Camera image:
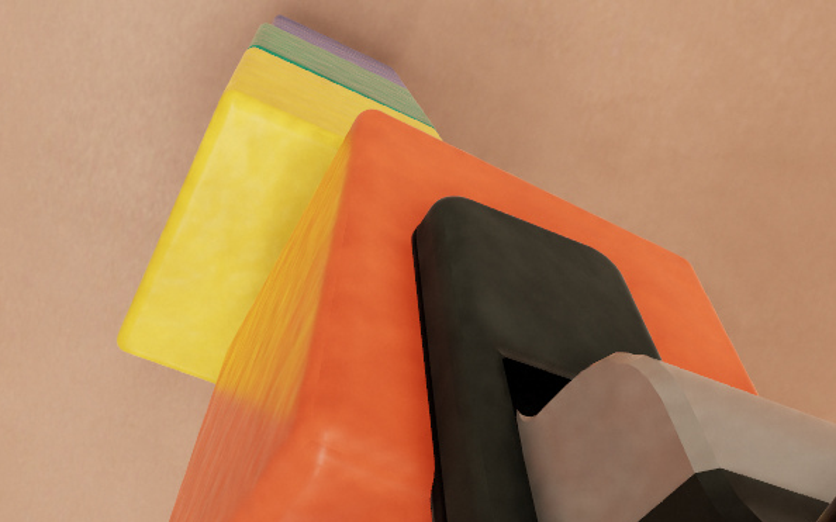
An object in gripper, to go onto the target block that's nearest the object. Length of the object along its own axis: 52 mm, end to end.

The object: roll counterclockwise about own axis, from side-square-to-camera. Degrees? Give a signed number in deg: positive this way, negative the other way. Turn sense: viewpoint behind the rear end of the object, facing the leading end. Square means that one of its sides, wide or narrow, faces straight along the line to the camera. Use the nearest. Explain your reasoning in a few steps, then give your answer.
Across its leading end, its midline runs from (288, 237) to (586, 369)
Square to the camera, that would run from (276, 306) to (618, 305)
So it's rolled about 31° clockwise
Answer: -31

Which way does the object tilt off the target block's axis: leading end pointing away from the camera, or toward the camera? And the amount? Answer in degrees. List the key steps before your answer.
Leading end at (443, 305)
10 mm back along its center line: (444, 355)
If it were straight, that would be at (457, 342)
The difference has a component of 12.1 px away from the camera
At about 6.42 px/mm, that's 12.1 / 6.42 = 1.9 mm
Its rear end leans asin(1.9 / 10) = 11° that way, so its leading end points toward the camera
Answer: toward, 11°

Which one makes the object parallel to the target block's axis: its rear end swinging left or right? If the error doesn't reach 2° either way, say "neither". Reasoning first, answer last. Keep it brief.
Leading end at (443, 305)
10 mm back along its center line: (444, 355)
If it were straight, that would be at (457, 342)
The difference has a component of 14.2 px left
At about 7.35 px/mm, that's 14.2 / 7.35 = 1.9 mm
Its rear end leans asin(1.9 / 10) = 11° that way, so its leading end points right
Answer: right

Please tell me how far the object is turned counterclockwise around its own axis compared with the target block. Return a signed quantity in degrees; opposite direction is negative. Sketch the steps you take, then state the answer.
Across its leading end, its midline runs from (288, 237) to (586, 369)
Matched to the target block, that would run from (287, 238) to (587, 368)
So it's rolled about 1° clockwise
Answer: -1
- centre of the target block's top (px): (300, 280)
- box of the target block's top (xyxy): [111, 90, 492, 441]
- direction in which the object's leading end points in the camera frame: [0.08, -0.48, 0.87]

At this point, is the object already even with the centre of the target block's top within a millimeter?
no
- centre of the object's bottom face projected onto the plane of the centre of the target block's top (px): (425, 258)
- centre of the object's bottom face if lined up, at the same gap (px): (300, 331)
